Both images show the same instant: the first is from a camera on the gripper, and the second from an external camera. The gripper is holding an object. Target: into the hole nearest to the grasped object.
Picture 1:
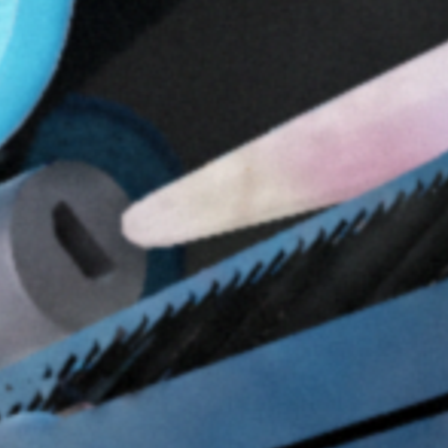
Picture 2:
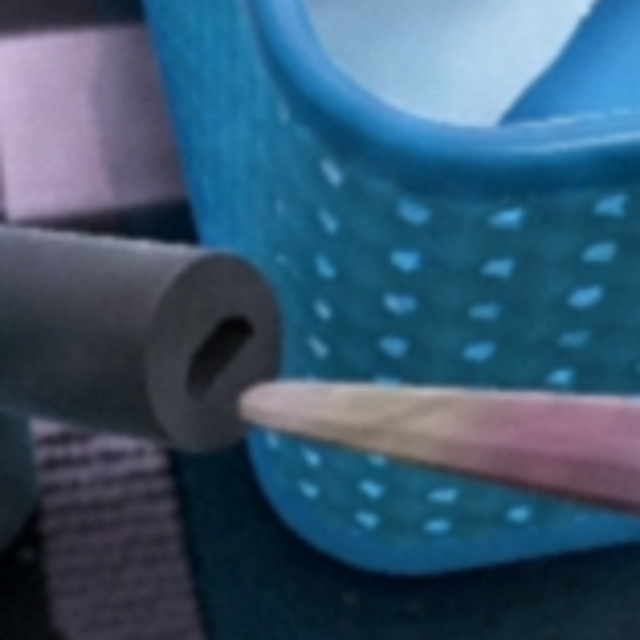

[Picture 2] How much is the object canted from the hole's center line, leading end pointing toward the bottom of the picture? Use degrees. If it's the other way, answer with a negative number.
1
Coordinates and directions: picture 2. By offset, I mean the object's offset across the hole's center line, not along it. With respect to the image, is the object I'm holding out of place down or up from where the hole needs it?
down
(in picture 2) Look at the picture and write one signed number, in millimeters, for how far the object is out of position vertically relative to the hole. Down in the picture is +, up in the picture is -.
+2.9 mm
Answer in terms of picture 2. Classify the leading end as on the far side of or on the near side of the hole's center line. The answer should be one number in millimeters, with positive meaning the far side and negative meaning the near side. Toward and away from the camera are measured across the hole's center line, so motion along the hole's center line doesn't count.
0.8
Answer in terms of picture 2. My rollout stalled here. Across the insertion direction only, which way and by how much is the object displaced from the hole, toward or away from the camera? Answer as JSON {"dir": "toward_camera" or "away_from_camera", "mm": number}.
{"dir": "away_from_camera", "mm": 0.8}
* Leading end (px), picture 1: [128, 233]
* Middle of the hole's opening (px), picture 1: [80, 245]
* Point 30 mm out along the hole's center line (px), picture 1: [337, 141]
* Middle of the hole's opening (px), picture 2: [216, 352]
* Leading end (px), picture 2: [244, 398]
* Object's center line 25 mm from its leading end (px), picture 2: [538, 441]
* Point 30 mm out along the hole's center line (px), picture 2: [575, 410]
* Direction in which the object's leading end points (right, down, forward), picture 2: [-0.70, -0.10, 0.71]
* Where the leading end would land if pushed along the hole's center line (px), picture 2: [217, 393]
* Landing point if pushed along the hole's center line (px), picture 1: [107, 242]
